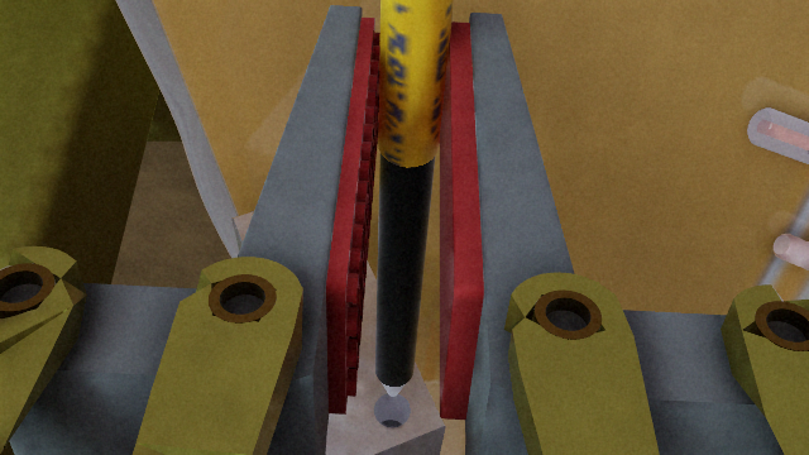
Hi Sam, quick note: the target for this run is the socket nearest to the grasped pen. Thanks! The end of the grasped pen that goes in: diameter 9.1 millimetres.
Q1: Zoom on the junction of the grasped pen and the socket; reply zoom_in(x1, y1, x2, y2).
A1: zoom_in(300, 275, 480, 455)
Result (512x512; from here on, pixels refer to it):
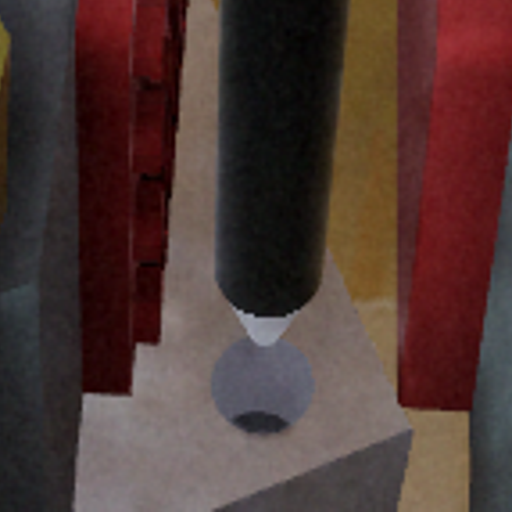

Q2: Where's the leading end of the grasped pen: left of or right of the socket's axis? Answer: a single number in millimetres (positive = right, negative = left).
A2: -0.1

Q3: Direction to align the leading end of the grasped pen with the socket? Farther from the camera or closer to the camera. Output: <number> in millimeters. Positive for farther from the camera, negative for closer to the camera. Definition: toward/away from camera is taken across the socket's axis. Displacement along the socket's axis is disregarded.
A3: 3.7

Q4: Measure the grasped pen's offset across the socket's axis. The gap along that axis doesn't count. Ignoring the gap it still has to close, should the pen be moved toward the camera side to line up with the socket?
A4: No

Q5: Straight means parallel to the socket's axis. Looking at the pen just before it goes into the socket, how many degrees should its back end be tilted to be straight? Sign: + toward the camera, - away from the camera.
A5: +3.3°

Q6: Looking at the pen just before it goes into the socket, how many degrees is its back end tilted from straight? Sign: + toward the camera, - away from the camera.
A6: -3.3°

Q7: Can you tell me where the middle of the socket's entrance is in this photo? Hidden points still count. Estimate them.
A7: x=262, y=384

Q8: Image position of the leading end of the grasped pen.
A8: x=264, y=338

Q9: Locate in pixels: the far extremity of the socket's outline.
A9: x=265, y=334

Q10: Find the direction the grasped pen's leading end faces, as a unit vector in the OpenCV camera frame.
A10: [-0.04, 0.58, 0.81]

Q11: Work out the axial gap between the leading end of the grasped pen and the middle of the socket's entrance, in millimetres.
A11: 20.6 mm

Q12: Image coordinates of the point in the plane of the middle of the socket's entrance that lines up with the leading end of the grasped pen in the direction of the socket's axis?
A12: x=258, y=421
